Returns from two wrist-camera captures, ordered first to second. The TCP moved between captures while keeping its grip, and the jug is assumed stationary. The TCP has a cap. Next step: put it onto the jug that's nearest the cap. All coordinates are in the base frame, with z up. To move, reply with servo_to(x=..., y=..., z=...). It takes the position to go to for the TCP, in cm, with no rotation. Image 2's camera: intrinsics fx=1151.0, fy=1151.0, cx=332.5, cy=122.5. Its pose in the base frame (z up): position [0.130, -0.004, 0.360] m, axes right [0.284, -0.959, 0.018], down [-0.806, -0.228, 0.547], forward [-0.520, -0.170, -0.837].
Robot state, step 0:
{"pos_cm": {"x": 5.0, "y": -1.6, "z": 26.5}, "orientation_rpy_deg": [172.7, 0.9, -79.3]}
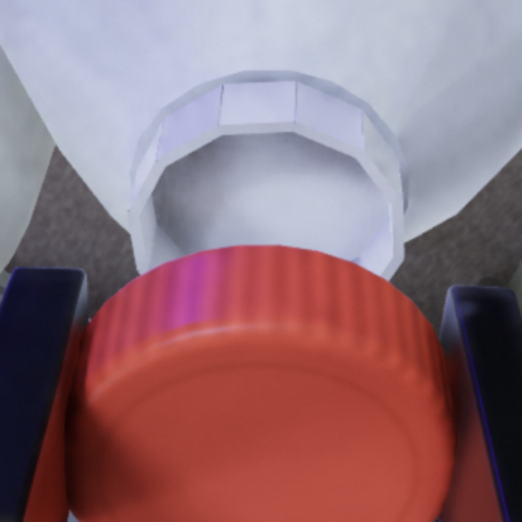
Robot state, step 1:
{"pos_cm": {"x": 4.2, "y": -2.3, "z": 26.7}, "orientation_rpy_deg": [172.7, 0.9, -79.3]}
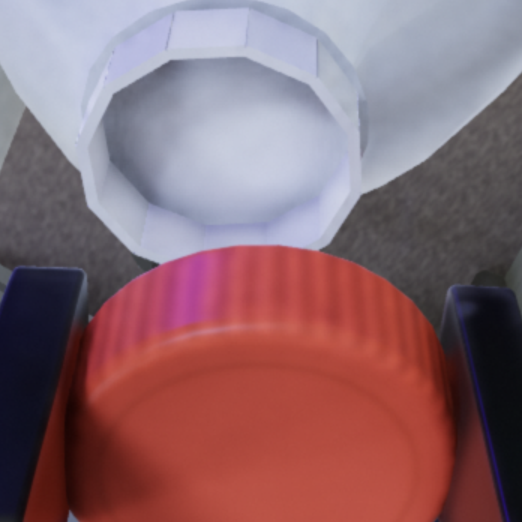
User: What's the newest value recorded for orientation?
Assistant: [172.7, 0.9, -79.3]
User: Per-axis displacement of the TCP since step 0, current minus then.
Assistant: {"x": -0.8, "y": -0.7, "z": 0.2}
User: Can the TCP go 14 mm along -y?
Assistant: servo_to(x=4.2, y=-3.7, z=26.7)
